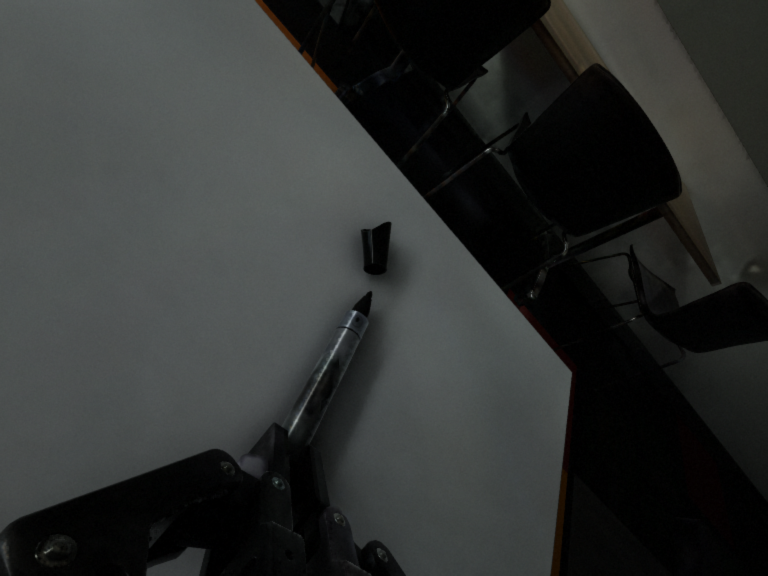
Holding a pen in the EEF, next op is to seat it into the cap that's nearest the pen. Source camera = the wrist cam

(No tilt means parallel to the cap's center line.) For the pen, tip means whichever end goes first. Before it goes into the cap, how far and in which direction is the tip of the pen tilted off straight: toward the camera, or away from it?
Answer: 14° away from the camera
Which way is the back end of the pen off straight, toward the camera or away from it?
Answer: Toward the camera, by 14°.
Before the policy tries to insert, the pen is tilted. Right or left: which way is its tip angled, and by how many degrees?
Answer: Right, 19 degrees
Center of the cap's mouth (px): (375, 269)
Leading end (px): (371, 291)
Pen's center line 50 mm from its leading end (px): (337, 354)
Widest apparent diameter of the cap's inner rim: 20 px
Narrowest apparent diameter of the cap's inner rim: 10 px
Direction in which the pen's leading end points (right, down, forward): [0.34, -0.69, 0.64]
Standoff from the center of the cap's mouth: 16.6 mm
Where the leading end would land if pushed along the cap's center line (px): (372, 269)
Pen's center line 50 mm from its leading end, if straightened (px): (366, 368)
